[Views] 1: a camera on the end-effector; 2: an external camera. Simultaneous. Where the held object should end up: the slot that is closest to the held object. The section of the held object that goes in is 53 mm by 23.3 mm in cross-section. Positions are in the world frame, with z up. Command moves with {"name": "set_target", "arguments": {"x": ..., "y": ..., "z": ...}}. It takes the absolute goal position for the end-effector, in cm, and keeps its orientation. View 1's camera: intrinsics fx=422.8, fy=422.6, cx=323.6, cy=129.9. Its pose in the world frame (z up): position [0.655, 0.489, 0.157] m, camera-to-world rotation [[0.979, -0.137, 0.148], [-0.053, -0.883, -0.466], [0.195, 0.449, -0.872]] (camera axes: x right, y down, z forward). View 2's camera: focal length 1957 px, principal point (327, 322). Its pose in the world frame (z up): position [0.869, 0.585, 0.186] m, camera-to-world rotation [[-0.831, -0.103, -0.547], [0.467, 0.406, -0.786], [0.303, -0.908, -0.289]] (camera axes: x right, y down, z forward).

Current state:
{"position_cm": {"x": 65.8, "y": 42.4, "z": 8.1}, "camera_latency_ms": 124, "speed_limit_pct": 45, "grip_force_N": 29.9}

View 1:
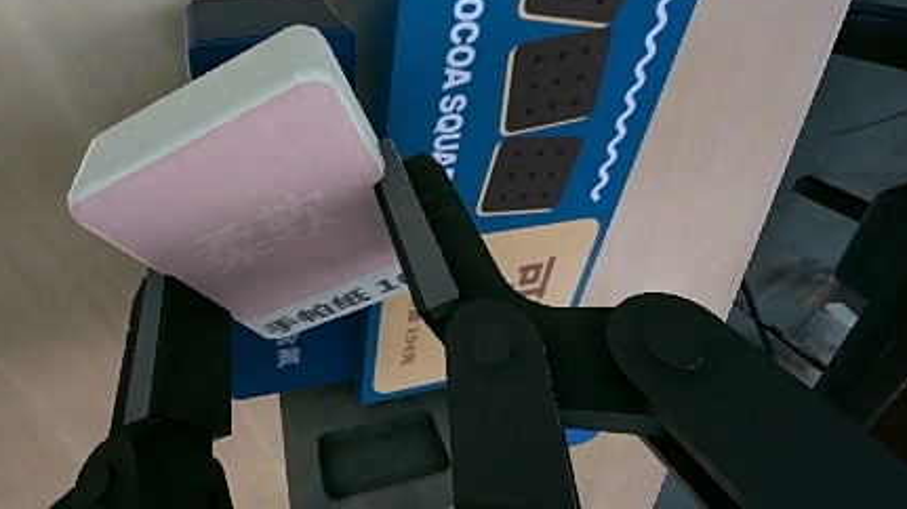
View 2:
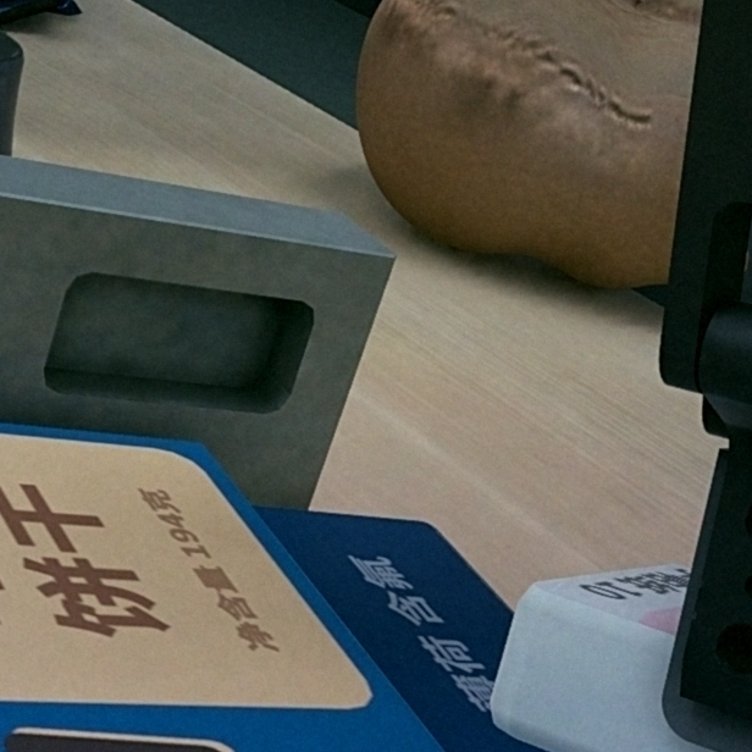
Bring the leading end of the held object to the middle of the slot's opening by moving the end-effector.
{"name": "set_target", "arguments": {"x": 67.1, "y": 31.3, "z": 7.6}}
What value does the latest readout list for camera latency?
124 ms
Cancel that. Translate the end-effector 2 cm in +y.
{"name": "set_target", "arguments": {"x": 65.8, "y": 44.4, "z": 8.1}}
